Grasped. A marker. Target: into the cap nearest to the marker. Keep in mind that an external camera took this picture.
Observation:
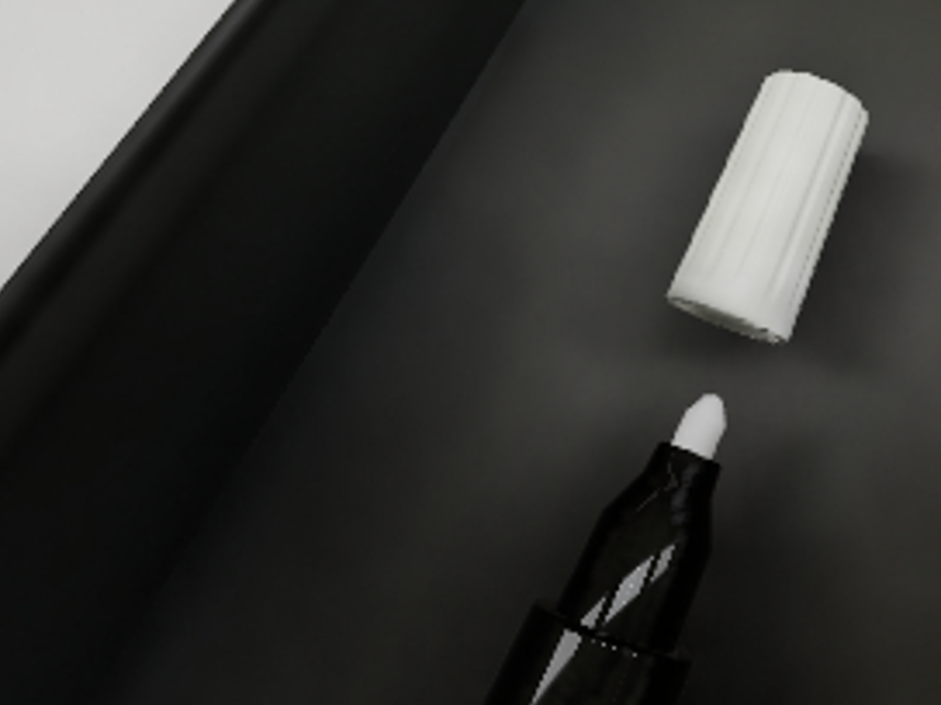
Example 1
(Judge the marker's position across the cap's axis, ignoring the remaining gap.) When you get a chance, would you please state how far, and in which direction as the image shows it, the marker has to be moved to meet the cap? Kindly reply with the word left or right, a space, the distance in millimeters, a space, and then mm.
left 1.8 mm
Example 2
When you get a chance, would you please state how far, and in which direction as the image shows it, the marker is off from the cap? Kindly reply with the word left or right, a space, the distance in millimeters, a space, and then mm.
right 1.8 mm
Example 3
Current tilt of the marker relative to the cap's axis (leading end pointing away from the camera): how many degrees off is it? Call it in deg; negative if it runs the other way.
+9
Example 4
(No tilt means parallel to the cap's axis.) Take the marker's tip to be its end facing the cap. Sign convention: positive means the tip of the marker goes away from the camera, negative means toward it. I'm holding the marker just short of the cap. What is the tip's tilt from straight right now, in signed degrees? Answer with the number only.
9
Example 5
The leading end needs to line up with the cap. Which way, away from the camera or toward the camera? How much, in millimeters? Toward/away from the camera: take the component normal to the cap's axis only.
Unclear from this view: somewhere between 2.0 mm toward and 13.0 mm away. I'd look again from closer, or from another side.
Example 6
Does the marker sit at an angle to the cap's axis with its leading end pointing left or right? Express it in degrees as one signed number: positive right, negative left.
+2
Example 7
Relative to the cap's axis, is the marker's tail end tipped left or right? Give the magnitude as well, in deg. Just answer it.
left, 2°
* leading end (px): (716, 394)
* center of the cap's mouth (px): (726, 322)
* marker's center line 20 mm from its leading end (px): (621, 615)
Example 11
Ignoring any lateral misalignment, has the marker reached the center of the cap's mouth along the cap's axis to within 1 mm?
no
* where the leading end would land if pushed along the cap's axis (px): (742, 327)
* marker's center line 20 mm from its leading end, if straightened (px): (630, 610)
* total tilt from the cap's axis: 9°
